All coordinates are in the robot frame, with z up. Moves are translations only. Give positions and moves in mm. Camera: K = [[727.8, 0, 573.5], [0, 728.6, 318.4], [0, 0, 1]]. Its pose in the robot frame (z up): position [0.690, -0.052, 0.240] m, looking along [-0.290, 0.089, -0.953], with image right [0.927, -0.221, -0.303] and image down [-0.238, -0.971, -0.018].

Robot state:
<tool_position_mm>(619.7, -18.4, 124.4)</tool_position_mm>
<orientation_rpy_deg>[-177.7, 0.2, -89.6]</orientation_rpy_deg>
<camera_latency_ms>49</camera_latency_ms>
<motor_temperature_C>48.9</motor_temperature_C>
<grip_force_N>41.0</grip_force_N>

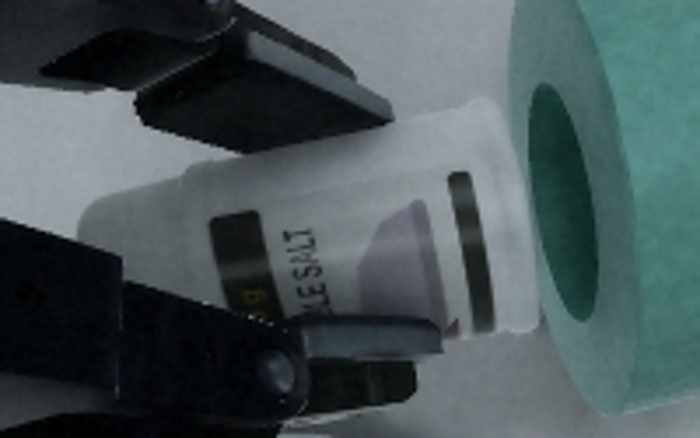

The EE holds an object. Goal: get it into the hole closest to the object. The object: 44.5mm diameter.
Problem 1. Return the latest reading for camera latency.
49 ms
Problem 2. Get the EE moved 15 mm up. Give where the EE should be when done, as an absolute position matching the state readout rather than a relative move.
(619.7, -18.4, 139.4)
